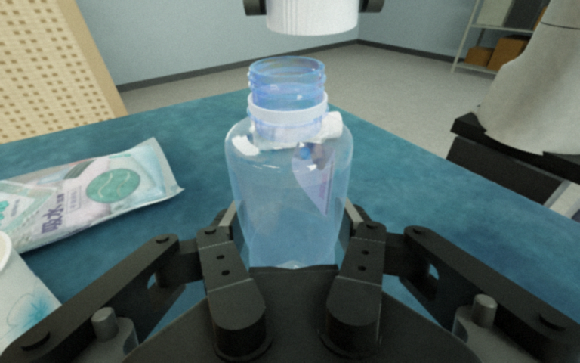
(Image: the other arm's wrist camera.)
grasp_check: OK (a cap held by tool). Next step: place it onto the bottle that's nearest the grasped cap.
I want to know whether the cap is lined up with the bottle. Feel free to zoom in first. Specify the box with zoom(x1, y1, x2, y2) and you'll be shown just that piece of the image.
zoom(220, 0, 430, 210)
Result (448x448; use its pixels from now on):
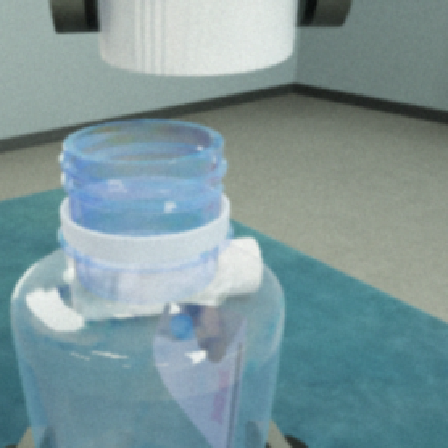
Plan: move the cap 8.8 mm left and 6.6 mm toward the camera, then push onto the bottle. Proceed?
Not yet. Swing the cap's top 4.7° away from the camera, pivoting on its lower end. Then make that move, and push it straight on.
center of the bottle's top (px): (143, 138)
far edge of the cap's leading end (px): (192, 30)
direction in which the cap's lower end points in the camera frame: [0.03, 0.72, 0.69]
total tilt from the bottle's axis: 4.7°
